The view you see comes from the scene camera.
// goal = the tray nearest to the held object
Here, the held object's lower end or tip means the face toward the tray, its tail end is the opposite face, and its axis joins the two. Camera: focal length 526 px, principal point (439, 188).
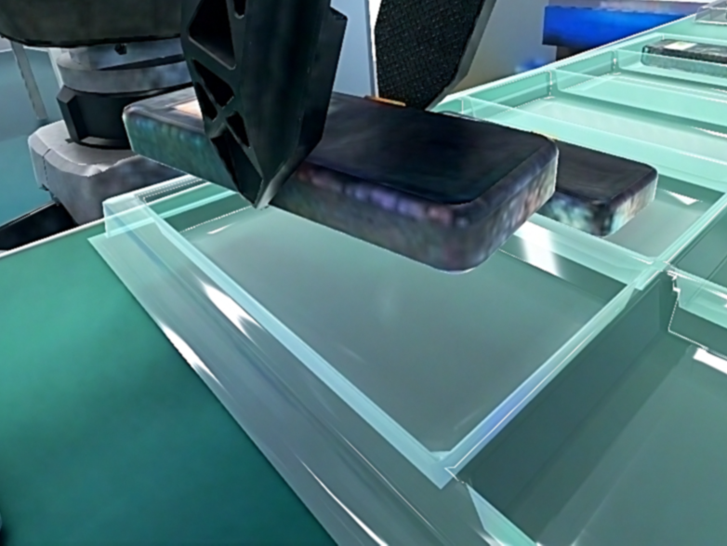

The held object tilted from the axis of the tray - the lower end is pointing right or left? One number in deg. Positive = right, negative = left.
0.0
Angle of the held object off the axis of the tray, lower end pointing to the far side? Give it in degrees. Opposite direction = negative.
0.9
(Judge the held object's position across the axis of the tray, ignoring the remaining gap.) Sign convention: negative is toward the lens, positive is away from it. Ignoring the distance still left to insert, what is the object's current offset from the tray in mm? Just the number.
-12.3
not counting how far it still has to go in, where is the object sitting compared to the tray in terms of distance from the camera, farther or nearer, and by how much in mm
nearer, 12.3 mm
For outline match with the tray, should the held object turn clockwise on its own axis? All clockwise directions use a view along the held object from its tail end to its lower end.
yes
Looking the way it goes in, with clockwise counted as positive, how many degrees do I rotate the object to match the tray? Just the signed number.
+10.8
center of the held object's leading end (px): (325, 172)
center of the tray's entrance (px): (362, 227)
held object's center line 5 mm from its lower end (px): (323, 155)
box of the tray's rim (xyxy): [137, 137, 650, 463]
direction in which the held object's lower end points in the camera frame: [0.01, 0.89, 0.45]
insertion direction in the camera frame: [0.01, 0.90, 0.44]
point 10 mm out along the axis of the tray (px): (359, 199)
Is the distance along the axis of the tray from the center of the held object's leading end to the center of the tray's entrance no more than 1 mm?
no
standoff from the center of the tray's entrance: 25.1 mm
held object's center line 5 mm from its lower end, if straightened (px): (323, 155)
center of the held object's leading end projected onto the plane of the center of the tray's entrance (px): (335, 252)
